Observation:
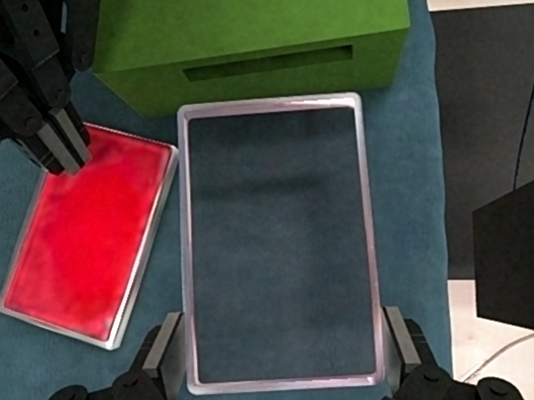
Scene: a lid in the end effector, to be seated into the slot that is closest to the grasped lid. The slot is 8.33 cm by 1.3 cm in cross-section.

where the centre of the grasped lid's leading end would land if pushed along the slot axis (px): [264, 52]
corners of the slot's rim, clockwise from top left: [181, 69], [353, 44], [352, 59], [190, 82]
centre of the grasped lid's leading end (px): [268, 103]
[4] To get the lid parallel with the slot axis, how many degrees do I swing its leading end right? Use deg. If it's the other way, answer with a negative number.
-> -1
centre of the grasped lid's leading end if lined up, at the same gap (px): [271, 112]
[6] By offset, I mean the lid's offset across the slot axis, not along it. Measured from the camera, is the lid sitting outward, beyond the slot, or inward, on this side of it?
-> Inward
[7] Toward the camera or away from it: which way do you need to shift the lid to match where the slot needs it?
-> Away
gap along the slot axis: 24.6 mm
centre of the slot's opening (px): [267, 64]
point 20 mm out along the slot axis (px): [270, 102]
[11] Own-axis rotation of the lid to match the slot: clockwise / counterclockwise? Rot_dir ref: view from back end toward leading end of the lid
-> counterclockwise
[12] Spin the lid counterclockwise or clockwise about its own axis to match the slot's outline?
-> counterclockwise
